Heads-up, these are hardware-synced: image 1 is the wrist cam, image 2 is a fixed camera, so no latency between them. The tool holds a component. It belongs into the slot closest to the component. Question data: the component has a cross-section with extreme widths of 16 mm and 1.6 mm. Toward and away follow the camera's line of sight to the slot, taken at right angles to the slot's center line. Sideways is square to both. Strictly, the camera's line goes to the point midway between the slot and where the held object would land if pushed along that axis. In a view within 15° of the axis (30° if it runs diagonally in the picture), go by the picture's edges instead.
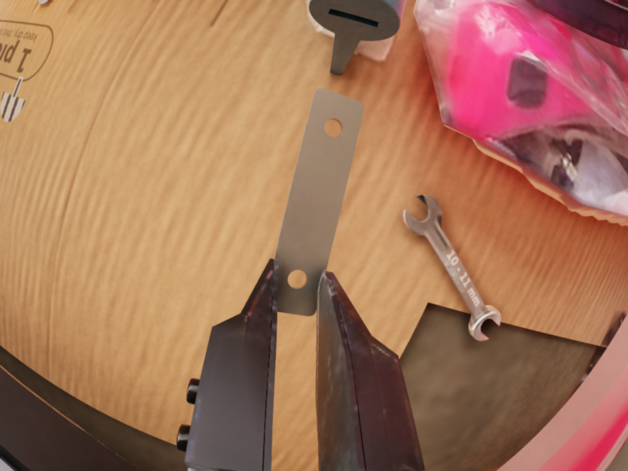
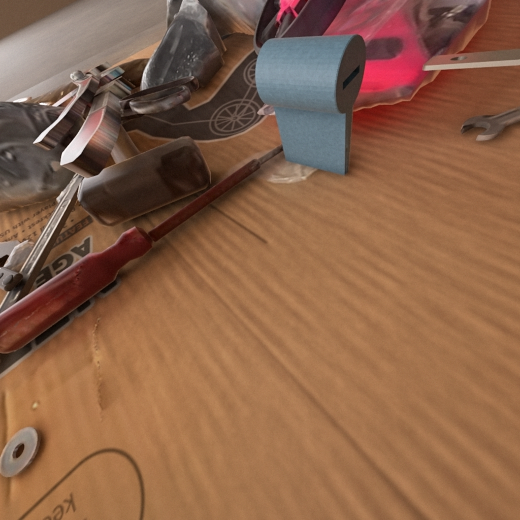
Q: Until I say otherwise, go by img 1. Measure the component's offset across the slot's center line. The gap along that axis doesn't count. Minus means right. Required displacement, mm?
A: 2.6 mm
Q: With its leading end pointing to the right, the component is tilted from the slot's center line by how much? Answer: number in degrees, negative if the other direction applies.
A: -1
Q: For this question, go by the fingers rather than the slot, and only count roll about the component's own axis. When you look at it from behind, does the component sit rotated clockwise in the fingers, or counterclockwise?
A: clockwise
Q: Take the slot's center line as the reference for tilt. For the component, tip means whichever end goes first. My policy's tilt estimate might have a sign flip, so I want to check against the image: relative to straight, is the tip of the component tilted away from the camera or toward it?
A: The tip is tilted away from the camera.
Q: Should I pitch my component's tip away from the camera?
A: No.
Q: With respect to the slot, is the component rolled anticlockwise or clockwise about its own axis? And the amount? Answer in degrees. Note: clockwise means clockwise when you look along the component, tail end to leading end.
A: 11 degrees clockwise
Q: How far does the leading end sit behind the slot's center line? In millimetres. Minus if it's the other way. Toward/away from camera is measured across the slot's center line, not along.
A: -5.2
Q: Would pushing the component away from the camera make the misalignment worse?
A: No
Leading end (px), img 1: (340,95)
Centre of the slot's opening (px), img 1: (353,17)
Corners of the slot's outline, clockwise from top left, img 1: (329,8), (379,22), (377,27), (328,13)
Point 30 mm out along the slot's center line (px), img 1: (333,90)
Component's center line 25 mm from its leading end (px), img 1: (322,172)
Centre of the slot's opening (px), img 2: (351,77)
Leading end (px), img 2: (427,63)
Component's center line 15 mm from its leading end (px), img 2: (470,60)
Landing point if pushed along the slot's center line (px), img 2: (354,62)
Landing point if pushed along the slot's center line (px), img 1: (363,12)
